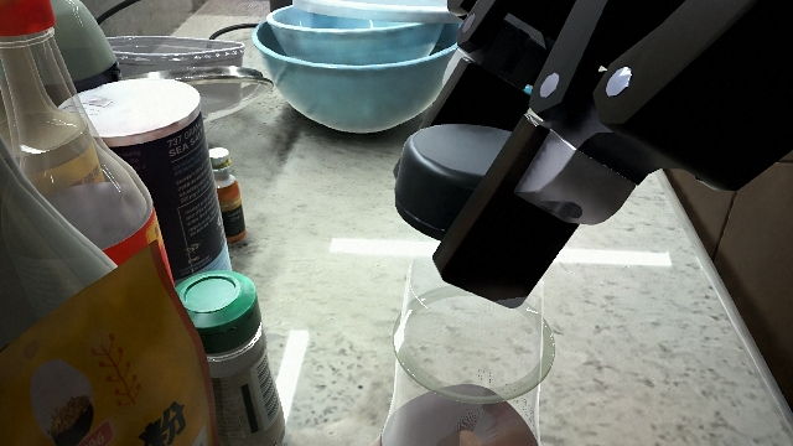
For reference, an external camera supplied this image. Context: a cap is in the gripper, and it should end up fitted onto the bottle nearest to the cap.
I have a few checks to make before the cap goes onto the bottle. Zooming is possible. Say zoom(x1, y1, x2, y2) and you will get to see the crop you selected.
zoom(310, 100, 630, 420)
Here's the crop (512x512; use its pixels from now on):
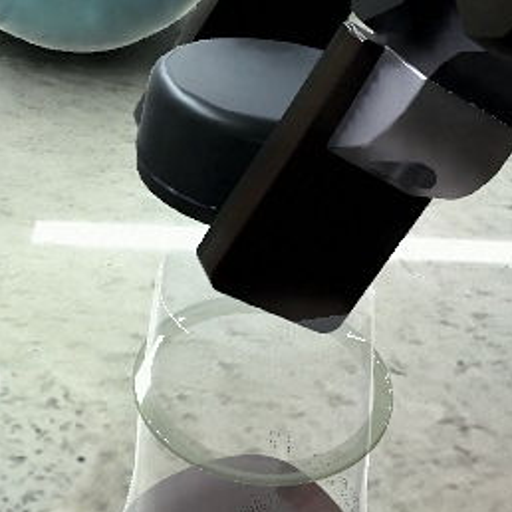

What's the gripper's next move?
Tilt the cap's back end 6° left and 8° towards the camera, pivoting on its lower end. Move the cap 18 mm towards the camera. Then slide it straight on.

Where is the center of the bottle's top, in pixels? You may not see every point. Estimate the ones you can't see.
(264, 281)

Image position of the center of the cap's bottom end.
(263, 177)

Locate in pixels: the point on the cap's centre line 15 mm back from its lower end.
(280, 86)

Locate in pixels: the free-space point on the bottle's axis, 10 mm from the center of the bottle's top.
(269, 223)

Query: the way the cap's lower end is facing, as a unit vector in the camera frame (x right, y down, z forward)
[-0.12, 0.88, 0.46]

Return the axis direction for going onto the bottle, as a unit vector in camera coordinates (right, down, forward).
[0.01, 0.83, 0.56]

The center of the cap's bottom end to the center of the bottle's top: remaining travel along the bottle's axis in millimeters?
5 mm

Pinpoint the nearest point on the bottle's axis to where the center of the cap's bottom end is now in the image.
(266, 251)

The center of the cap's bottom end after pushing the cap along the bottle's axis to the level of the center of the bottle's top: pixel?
(261, 206)
